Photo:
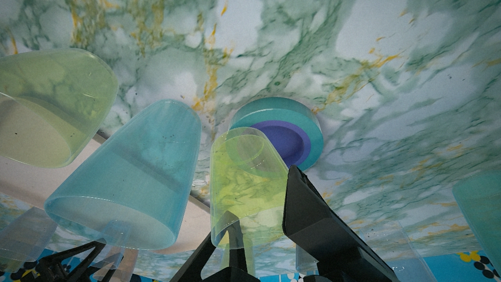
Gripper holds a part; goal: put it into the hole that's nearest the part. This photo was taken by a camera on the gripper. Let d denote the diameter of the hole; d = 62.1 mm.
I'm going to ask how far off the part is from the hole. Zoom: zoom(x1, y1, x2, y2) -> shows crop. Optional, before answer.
zoom(140, 72, 350, 282)
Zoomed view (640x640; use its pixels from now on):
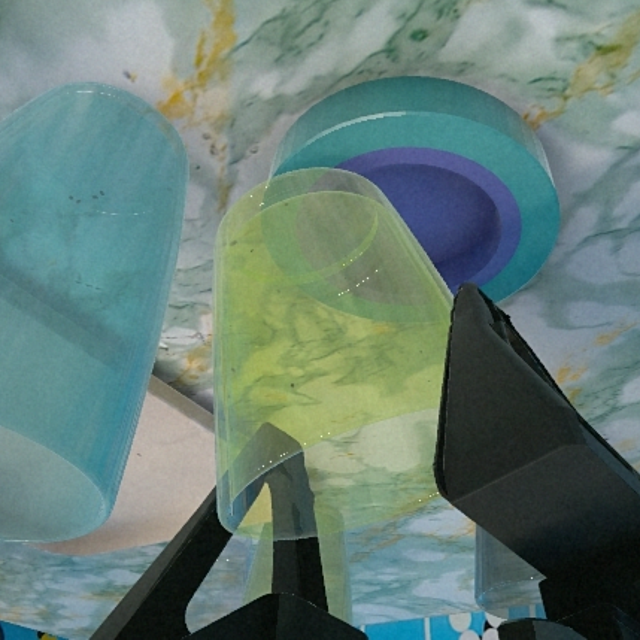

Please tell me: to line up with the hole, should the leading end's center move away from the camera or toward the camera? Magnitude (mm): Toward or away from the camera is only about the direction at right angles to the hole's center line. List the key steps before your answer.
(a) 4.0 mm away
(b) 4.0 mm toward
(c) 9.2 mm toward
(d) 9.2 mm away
Leading end at (302, 228), hole at (406, 235)
Gap along the axis ≈ 9.3 mm
Pushed straight in, it lands at (305, 208)
Its miss has a component of 19.8 px toward the camera
Scale that way ≈ 2.16 px/mm
Offset = 19.8 / 2.16 = 9.2 mm
So: d

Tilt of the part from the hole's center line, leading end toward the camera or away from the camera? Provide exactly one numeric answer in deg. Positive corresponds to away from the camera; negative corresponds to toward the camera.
-5

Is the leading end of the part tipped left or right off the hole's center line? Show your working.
Leading end at (302, 228)
50 mm back along its center line: (346, 369)
If it were straight, that would be at (279, 366)
The difference has a component of 66.0 px right
At about 3.85 px/mm, that's 66.0 / 3.85 = 17.1 mm
Its back end leans asin(17.1 / 50) = 20° that way, so its leading end points left
So: left
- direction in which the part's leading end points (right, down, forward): [-0.27, -0.72, 0.64]
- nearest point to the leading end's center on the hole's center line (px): (406, 256)
